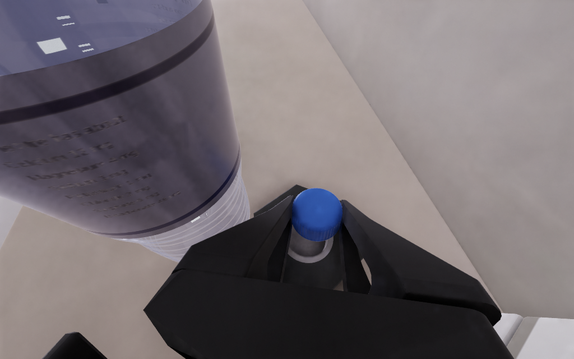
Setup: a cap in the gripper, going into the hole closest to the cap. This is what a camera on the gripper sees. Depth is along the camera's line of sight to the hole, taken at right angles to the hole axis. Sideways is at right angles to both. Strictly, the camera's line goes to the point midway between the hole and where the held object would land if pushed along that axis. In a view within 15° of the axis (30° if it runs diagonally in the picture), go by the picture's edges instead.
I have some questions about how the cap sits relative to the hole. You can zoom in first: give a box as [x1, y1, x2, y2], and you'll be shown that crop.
[250, 160, 350, 260]
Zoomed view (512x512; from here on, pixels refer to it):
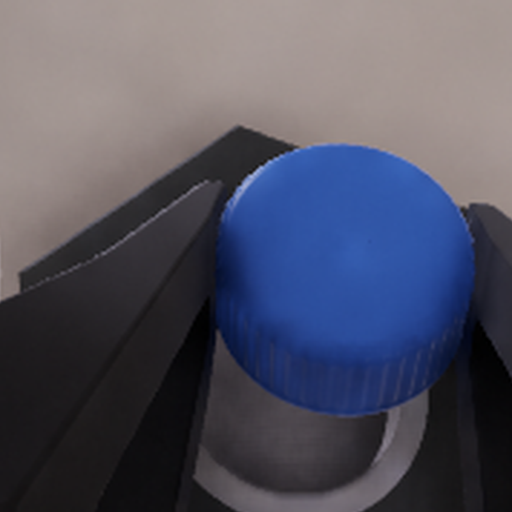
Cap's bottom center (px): (337, 298)
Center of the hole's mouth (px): (291, 379)
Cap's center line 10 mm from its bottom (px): (342, 255)
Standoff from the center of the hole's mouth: 2.2 cm
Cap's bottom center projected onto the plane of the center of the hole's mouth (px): (306, 354)
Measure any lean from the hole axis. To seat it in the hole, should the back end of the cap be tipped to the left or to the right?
right
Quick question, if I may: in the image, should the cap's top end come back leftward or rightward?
It should come back 10° rightward.
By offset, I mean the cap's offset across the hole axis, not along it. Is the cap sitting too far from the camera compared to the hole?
Yes
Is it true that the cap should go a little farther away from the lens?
No
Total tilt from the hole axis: 10 degrees
